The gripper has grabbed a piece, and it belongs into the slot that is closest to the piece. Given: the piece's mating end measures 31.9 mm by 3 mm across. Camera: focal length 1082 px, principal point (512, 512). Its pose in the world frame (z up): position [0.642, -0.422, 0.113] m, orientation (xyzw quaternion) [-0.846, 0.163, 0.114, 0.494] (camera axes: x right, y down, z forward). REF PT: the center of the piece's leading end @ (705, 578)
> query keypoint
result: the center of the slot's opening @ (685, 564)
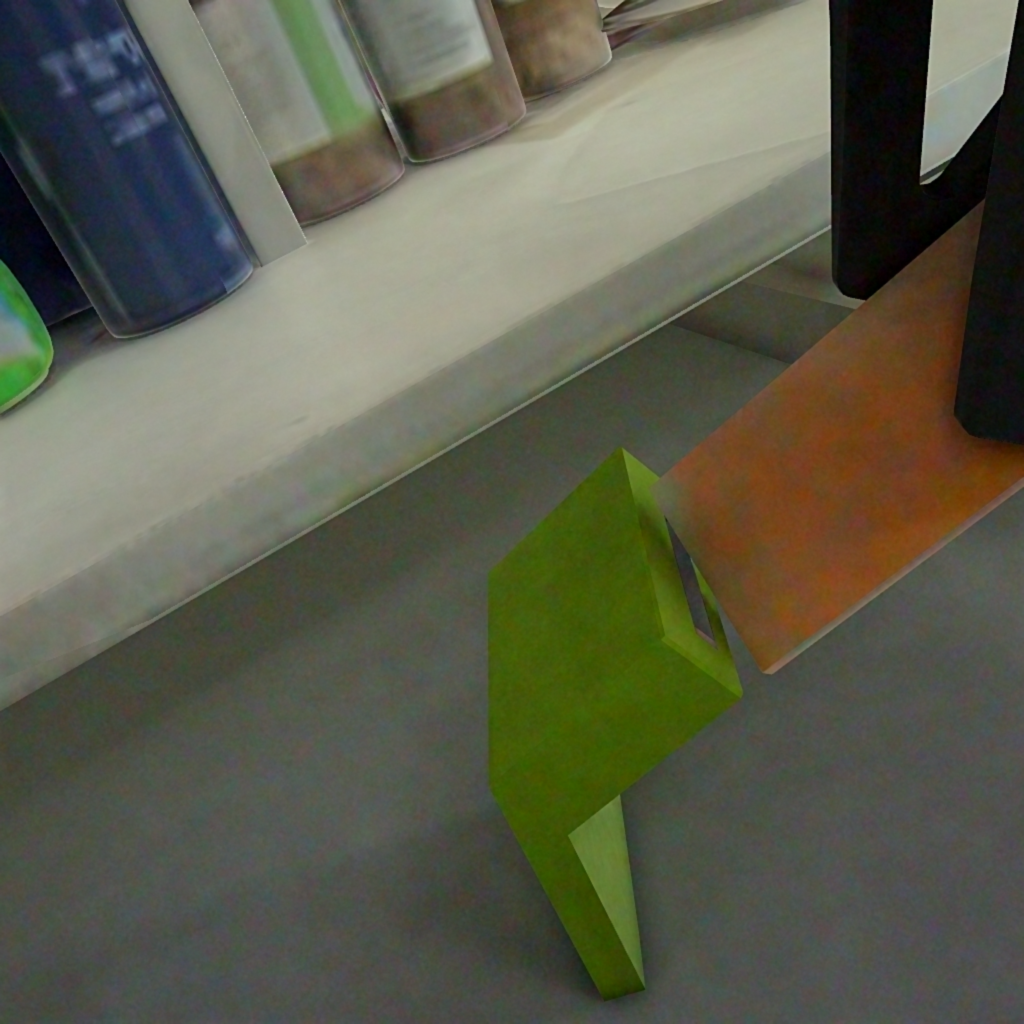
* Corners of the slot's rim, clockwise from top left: (660, 498), (677, 512), (714, 641), (694, 626)
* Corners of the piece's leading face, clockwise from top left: (645, 490), (656, 494), (771, 674), (762, 673)
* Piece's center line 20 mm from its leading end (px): (819, 487)
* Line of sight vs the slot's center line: 72.6 deg
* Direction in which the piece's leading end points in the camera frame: [-0.68, 0.62, 0.38]
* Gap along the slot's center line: 2.1 mm
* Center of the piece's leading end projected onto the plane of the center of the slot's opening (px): (694, 587)
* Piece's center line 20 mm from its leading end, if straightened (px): (815, 483)
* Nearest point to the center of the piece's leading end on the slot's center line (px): (695, 554)

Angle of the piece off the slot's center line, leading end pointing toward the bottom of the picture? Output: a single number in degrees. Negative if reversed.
-1.9

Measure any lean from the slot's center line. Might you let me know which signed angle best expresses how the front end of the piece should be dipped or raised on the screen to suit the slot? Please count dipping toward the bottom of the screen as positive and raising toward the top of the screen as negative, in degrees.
+1.9°

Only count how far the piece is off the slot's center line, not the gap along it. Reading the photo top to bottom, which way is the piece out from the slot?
Toward the bottom

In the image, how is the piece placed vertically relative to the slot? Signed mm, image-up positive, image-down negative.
-3.4 mm

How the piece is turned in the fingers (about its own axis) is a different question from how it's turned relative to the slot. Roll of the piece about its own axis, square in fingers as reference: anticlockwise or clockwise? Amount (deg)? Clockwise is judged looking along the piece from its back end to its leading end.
26.9 deg anticlockwise

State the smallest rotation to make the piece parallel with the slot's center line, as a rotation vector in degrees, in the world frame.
[-1, -2, 1]

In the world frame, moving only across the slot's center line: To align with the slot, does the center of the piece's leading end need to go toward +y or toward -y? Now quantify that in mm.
5.1 mm +y

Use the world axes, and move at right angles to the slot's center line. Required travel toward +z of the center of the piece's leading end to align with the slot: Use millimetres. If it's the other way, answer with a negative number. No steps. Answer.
0.7

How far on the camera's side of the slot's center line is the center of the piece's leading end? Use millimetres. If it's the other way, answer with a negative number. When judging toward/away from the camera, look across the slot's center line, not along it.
3.9

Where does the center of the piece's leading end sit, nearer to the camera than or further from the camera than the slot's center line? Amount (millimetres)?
3.9 mm nearer

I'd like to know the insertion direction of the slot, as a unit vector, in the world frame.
[-0.87, 0.14, -0.47]

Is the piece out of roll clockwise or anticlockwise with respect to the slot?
Anticlockwise
